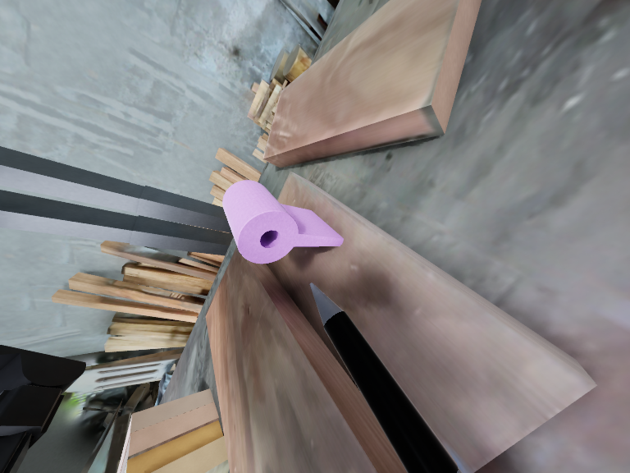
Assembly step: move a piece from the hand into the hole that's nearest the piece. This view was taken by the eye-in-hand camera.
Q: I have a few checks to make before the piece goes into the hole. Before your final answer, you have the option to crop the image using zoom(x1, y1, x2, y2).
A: zoom(160, 180, 370, 390)
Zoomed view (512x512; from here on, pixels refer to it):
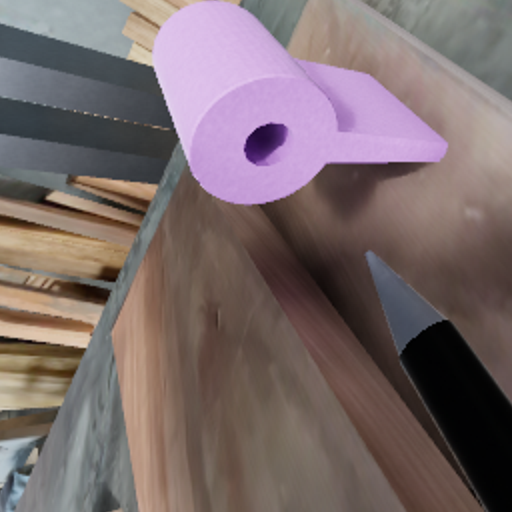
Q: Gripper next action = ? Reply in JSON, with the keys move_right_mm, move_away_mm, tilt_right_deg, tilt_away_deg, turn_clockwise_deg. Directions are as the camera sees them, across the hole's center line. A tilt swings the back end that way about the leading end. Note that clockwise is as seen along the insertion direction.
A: {"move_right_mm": -3.5, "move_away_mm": -2.1, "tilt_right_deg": 1, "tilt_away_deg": -3, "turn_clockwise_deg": 0}
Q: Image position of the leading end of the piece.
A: [368, 253]
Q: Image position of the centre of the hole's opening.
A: [269, 145]
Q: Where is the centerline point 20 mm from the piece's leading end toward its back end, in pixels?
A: [458, 391]
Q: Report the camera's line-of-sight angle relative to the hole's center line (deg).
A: 38°
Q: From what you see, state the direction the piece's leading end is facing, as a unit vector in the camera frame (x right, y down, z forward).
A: [-0.49, -0.56, 0.66]
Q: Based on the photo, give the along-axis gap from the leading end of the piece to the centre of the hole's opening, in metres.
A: 0.0286 m
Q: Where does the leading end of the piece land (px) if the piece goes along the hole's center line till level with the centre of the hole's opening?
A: [291, 142]
